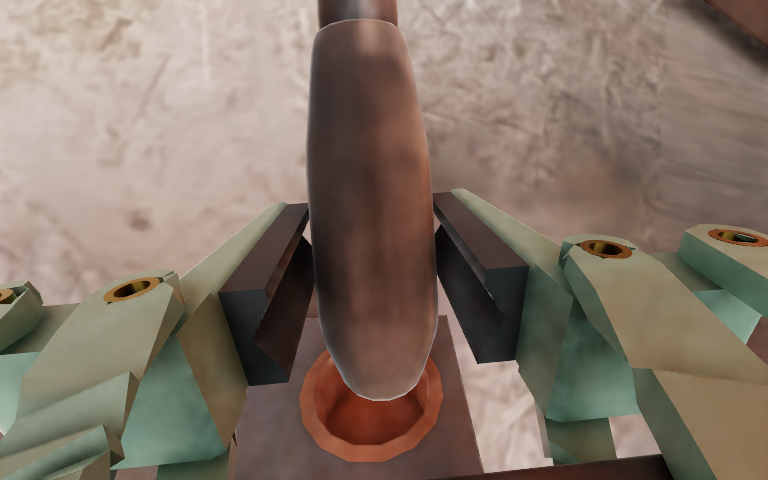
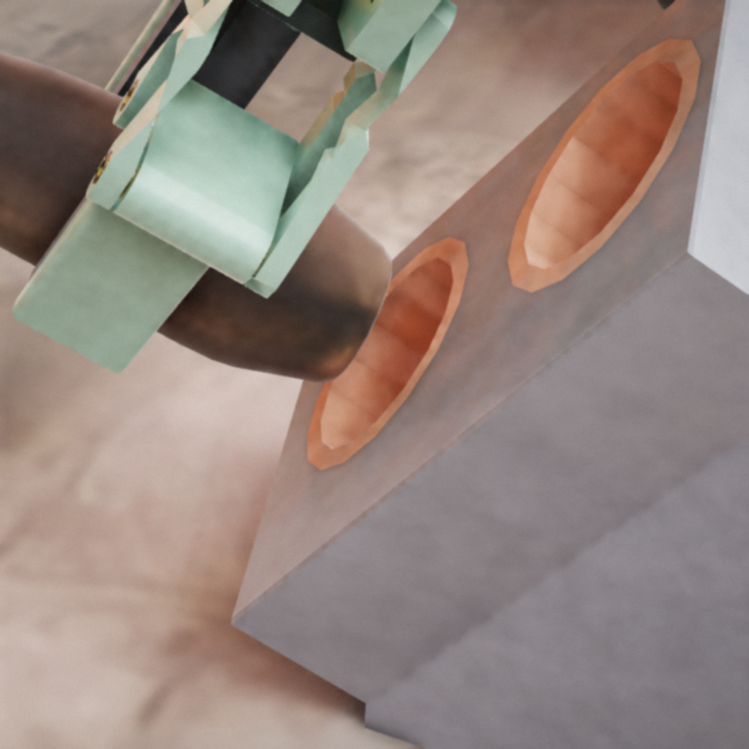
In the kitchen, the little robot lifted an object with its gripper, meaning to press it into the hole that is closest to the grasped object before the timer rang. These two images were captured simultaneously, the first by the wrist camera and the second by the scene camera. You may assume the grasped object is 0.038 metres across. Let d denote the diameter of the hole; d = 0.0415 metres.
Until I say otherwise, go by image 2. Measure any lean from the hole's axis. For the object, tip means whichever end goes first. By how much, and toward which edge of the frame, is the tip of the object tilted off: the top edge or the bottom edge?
7° toward the top edge
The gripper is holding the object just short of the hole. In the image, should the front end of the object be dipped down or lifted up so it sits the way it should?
down
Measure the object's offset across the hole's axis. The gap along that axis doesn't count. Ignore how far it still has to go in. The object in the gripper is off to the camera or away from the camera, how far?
Away from the camera, 3.5 mm.
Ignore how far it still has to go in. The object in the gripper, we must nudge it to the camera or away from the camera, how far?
To the camera, 3.5 mm.
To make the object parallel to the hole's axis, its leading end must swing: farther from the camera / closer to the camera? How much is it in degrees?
Farther, 6 deg
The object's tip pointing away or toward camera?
toward
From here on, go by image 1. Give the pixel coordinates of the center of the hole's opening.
[371, 384]
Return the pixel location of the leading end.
[382, 371]
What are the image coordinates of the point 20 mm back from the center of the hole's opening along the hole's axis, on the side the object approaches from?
[367, 344]
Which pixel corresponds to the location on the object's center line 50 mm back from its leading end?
[373, 238]
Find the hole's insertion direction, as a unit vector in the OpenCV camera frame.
[0.05, 0.88, 0.47]
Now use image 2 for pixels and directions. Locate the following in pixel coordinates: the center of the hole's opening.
[385, 352]
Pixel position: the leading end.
[362, 320]
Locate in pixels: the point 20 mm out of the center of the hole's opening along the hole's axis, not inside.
[299, 297]
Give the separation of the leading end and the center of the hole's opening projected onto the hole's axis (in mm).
6.1 mm
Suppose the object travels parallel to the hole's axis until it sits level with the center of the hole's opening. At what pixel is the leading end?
[388, 336]
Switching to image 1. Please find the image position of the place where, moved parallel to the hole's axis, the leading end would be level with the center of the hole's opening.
[383, 382]
